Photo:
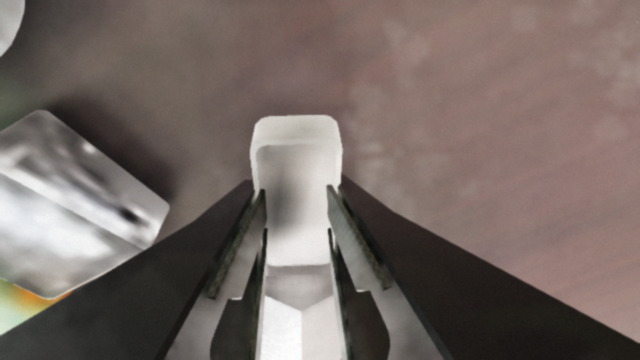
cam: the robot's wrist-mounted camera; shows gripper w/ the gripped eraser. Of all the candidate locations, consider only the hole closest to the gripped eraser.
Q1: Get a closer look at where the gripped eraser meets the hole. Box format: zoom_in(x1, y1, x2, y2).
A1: zoom_in(180, 40, 500, 360)
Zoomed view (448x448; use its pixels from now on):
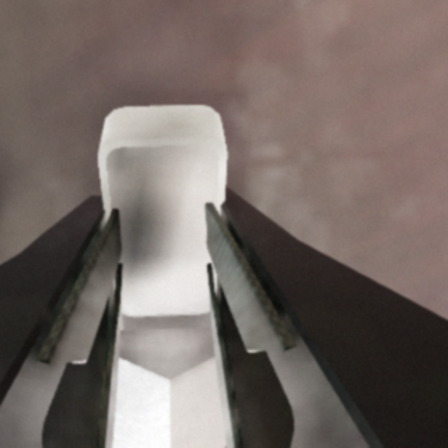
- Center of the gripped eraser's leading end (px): (167, 295)
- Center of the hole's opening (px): (168, 303)
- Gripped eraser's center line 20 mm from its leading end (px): (164, 223)
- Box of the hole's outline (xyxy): [112, 279, 223, 330]
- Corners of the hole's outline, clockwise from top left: (118, 281), (216, 279), (223, 327), (112, 330)
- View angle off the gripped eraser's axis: 43 degrees
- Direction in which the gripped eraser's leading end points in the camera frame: [-0.01, 0.81, 0.59]
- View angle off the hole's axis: 46 degrees
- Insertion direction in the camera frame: [-0.03, 0.85, 0.53]
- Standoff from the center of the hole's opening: 5.8 mm
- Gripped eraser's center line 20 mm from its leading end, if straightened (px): (167, 219)
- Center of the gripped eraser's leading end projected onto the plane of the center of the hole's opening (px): (167, 314)
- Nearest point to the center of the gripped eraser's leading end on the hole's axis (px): (168, 284)
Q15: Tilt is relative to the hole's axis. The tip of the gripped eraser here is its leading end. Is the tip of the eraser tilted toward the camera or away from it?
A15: away
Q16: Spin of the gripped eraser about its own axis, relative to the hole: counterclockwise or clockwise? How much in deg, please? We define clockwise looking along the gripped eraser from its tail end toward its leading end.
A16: 1 degree clockwise
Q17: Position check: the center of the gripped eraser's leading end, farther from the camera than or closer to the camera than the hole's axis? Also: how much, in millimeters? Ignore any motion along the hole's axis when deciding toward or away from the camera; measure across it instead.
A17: 3.6 mm closer
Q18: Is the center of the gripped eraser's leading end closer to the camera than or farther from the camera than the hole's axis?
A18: Closer
